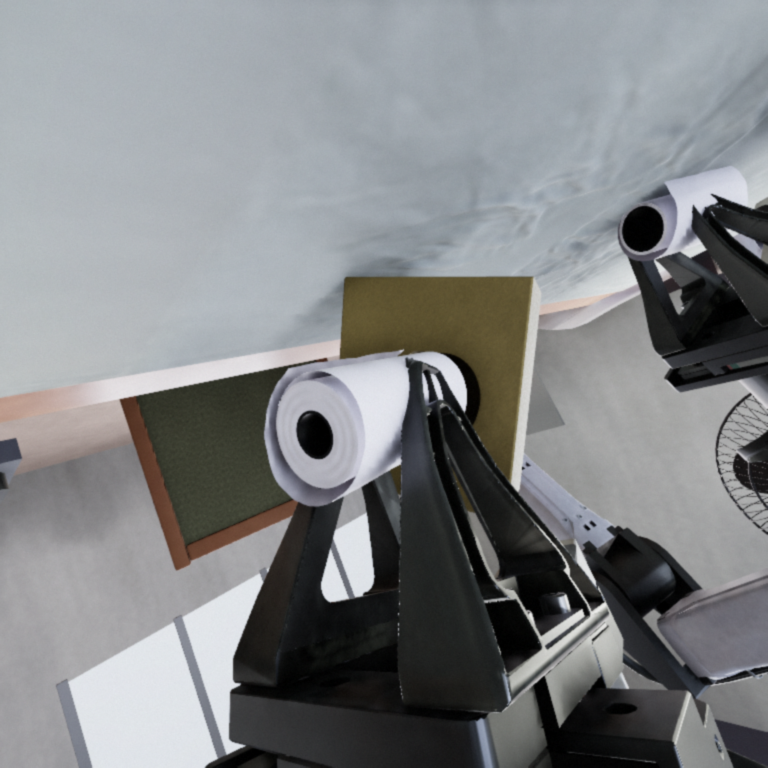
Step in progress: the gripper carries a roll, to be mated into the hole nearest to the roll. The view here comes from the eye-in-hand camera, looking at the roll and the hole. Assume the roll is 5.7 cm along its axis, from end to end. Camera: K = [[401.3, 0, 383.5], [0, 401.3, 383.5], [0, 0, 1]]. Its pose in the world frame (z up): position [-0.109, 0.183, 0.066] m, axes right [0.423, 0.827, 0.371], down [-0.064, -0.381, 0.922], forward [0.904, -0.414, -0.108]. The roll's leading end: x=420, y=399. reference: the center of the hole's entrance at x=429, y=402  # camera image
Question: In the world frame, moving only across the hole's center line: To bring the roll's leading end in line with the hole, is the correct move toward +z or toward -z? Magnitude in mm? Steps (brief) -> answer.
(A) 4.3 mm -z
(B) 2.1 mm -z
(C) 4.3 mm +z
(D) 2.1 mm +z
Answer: Move toward the bottom of the picture ≈ 2.1 mm, along [0.00, -0.09, 1.00]
Move away from the viewer ≈ -0.4 mm, along [0.00, -1.00, -0.09]
z: 2.1 × 1.0 + -0.4 × -0.09 = 2.1 mm
Answer: D

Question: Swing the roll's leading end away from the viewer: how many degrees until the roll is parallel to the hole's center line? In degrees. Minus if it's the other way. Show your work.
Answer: Leading end at x=420, y=399
50 mm back along its center line: x=327, y=432
If it were straight, that would be at x=351, y=419
The difference has a component of 28.4 px away from the viewer
At about 3.34 px/mm, that's 28.4 / 3.34 = 8.5 mm
Its back end leans asin(8.5 / 50) = 10° that way, so its leading end points toward the viewer
Answer: 10

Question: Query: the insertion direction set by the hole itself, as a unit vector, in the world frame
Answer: [1.00, 0.00, 0.00]

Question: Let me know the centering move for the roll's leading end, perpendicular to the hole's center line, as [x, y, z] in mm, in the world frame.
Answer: [0.0, 0.2, 2.1]

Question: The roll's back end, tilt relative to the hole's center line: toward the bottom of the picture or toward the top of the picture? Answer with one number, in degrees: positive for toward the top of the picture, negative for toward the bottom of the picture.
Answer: -1

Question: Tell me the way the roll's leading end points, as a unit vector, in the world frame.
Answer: [0.99, 0.17, -0.01]

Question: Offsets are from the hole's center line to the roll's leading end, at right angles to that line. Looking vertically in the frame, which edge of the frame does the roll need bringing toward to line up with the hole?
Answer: The bottom edge
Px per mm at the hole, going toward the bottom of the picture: 2.7
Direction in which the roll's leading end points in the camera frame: [0.55, -0.14, 0.82]
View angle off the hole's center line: 20 degrees
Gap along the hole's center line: 7.2 mm
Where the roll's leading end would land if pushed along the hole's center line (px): x=426, y=397
